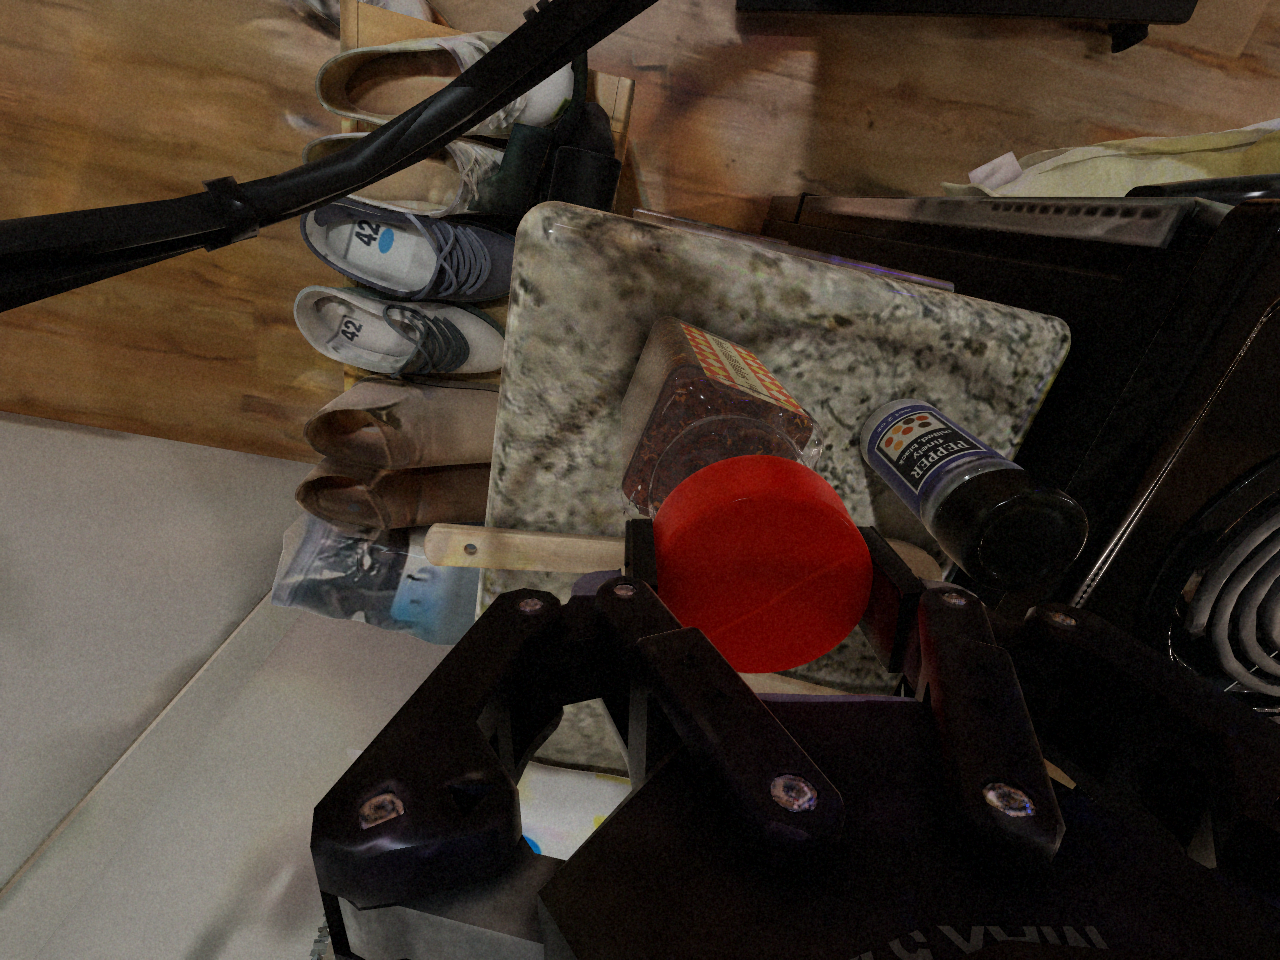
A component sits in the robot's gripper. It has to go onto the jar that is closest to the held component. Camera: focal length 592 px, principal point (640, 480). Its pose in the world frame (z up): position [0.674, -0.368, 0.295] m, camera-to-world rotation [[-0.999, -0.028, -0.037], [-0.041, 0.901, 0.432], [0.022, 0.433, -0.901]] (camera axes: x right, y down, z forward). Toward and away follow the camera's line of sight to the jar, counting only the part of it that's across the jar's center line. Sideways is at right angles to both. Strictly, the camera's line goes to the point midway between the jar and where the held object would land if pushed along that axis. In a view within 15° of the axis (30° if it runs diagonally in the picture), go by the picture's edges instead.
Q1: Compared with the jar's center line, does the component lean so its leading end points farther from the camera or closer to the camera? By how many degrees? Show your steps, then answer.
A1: Leading end at (747, 545)
20 mm back along its center line: (759, 588)
If it were straight, that would be at (762, 588)
The difference has a component of 0.8 px closer to the camera
At about 3.24 px/mm, that's 0.8 / 3.24 = 0.2 mm
Its tail end leans asin(0.2 / 20) = 1° that way, so its leading end points farther from the camera
So: Farther, 1°
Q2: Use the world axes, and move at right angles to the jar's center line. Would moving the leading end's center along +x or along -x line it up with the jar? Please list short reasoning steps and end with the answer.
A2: Move right ≈ 0.0 mm, along [-0.92, -0.39, 0.00]
Move farther from the camera ≈ -2.3 mm, along [-0.39, 0.92, 0.00]
x: 0.0 × -0.92 + -2.3 × -0.39 = 0.9 mm
So: +x
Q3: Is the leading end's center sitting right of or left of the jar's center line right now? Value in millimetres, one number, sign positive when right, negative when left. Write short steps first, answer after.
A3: Leading end at (747, 545), jar at (740, 524)
Gap along the axis ≈ 8.4 mm
Pushed straight on, it lands at (742, 530)
Its miss has a component of 0.1 px right
Scale that way ≈ 3.45 px/mm
Offset = 0.1 / 3.45 = 0.0 mm
So: 0.0
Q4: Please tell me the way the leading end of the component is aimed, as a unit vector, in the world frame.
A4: [-0.04, 0.00, -1.00]
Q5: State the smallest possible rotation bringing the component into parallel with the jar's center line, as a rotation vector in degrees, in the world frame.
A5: [0, -2, 0]
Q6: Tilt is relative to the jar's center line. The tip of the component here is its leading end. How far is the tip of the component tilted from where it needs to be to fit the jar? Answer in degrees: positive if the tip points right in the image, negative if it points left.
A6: +2°
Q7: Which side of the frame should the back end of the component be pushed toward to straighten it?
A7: Right
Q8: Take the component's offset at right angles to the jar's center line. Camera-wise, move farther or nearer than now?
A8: Nearer
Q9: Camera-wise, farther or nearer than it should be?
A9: Farther
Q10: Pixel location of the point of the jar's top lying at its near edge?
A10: (714, 449)
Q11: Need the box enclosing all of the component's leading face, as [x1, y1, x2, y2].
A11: [648, 453, 848, 625]
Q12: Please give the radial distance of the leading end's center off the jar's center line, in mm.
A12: 2.3 mm
